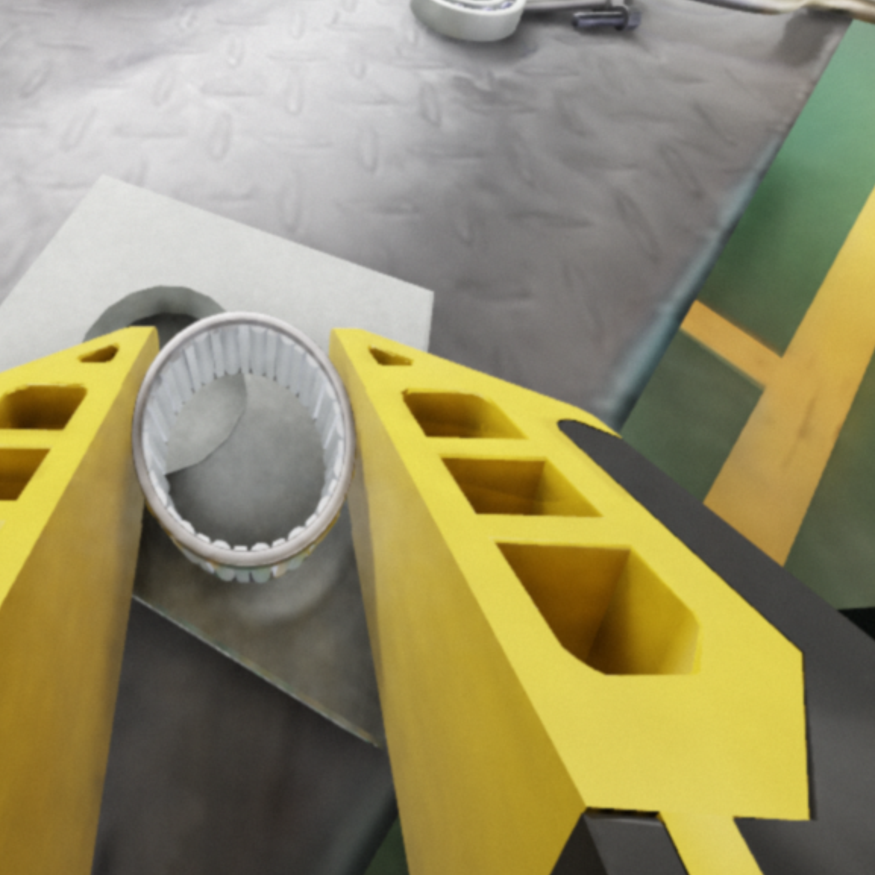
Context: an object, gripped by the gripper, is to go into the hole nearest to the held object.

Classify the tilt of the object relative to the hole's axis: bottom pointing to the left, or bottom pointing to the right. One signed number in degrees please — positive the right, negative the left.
3.9
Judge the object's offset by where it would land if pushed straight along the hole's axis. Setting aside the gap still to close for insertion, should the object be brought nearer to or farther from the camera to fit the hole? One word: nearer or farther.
farther
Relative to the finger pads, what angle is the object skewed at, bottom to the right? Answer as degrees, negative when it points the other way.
0.3
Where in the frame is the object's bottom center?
[244, 460]
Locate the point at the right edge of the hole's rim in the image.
[249, 362]
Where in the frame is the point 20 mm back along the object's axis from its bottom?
[242, 423]
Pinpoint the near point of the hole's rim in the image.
[160, 474]
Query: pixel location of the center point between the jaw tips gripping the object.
[243, 352]
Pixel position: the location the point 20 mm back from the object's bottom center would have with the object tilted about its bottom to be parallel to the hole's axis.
[251, 423]
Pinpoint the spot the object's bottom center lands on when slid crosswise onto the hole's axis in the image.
[160, 358]
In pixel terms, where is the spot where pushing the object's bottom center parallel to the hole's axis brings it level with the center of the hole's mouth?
[243, 466]
